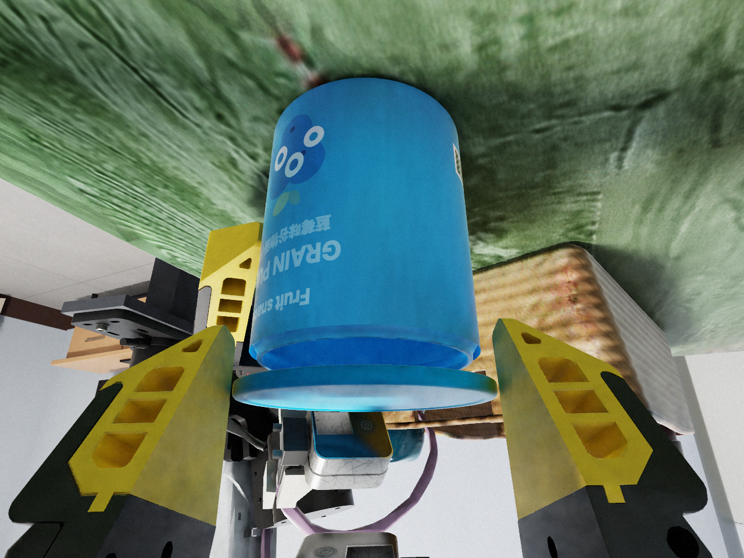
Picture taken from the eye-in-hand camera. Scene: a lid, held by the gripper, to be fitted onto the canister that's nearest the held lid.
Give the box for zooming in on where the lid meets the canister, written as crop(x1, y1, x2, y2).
crop(150, 168, 540, 558)
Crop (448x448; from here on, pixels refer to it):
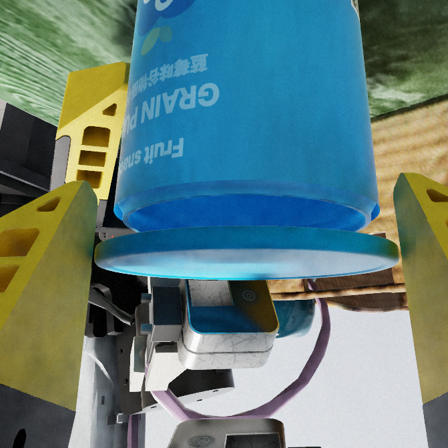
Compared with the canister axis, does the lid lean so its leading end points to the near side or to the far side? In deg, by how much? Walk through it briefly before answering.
If it were straight, the lid would be seen about 81° from end-on
It's seen about 83° from end-on
Its rear end leans 83 - 81 = 2° to the far side, so its leading end points to the near side
So: Near side, 2°
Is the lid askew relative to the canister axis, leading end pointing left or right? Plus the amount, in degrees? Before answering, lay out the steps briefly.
Leading end at [247, 252]
10 mm back along its center line: [247, 282]
If it were straight, that would be at [247, 282]
The difference has a component of 0.1 px right
At about 2.95 px/mm, that's 0.1 / 2.95 = 0.0 mm
Its rear end leans asin(0.0 / 10) = 0° that way
So: 0°
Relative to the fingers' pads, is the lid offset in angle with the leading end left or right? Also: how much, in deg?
Right, 1°
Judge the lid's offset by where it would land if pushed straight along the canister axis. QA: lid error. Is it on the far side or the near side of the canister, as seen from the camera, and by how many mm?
Near side, 7.3 mm
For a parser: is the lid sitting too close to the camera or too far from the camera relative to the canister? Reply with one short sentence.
It is too close to the camera.
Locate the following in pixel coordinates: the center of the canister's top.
[247, 226]
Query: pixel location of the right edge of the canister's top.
[369, 226]
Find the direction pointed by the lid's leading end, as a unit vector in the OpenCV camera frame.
[0.00, -0.93, 0.38]
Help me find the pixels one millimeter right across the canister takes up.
2.7
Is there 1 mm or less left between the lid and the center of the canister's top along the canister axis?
No
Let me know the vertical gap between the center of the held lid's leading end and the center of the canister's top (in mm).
10.5 mm
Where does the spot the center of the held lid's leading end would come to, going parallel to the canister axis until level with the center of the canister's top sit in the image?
[247, 221]
